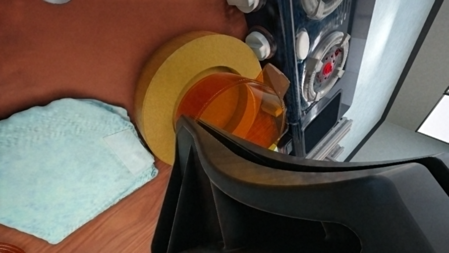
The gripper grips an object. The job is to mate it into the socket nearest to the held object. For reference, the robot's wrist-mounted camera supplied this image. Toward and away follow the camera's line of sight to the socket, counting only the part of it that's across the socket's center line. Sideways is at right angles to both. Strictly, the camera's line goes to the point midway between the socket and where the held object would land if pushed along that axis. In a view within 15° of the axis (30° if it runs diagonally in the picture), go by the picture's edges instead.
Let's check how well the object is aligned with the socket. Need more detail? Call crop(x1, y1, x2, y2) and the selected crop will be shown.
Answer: crop(140, 30, 280, 170)
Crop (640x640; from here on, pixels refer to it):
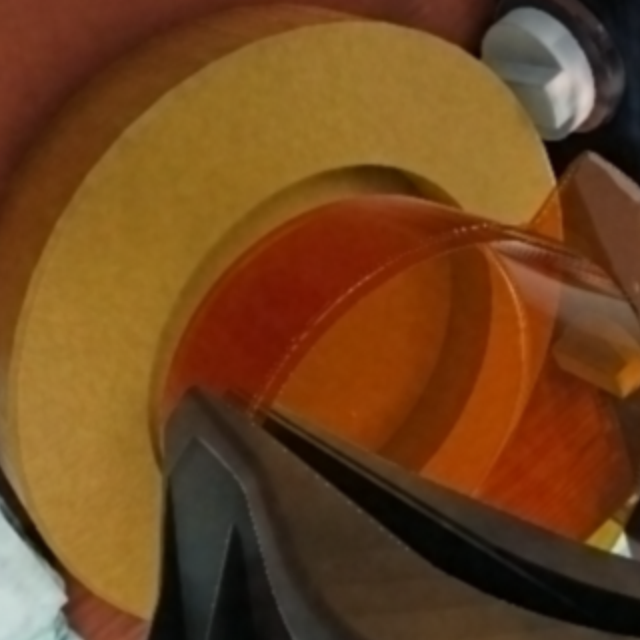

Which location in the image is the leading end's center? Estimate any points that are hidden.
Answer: x=363, y=405

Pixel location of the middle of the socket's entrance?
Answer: x=341, y=372

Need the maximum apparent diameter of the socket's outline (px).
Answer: 412 px

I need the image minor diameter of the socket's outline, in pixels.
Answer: 302 px

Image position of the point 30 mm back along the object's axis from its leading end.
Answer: x=445, y=470

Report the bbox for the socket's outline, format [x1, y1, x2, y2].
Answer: [147, 165, 491, 543]

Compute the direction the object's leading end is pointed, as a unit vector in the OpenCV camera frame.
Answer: [-0.50, -0.41, 0.77]

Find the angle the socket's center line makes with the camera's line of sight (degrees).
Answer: 44 degrees

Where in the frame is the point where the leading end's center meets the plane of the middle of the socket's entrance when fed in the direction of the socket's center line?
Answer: x=322, y=374

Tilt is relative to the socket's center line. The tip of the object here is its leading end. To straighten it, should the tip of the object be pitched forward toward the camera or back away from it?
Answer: The tip should be pitched forward toward the camera.

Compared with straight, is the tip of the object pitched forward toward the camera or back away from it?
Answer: The tip is pitched back away from the camera.

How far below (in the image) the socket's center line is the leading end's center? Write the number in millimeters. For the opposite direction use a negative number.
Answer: 2.7

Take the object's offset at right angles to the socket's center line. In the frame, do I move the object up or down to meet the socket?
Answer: up

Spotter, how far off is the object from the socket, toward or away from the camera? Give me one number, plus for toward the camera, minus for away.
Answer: +4.0 mm
